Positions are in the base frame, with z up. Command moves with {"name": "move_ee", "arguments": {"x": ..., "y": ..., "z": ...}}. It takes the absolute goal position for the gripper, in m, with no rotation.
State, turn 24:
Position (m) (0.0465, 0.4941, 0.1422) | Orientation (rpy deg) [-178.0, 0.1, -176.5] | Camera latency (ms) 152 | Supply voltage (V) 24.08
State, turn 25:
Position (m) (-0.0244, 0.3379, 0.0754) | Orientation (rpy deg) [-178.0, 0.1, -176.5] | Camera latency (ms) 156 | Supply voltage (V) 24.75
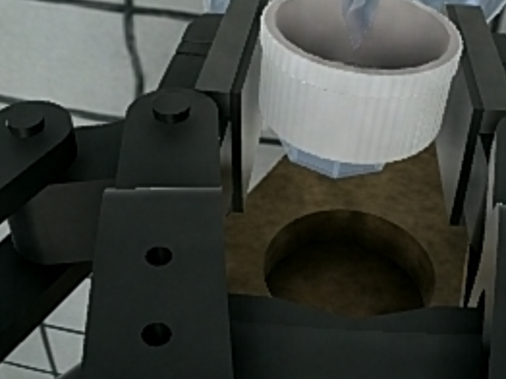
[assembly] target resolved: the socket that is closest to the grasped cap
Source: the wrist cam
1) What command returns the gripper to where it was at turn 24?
{"name": "move_ee", "arguments": {"x": 0.0465, "y": 0.4941, "z": 0.1422}}
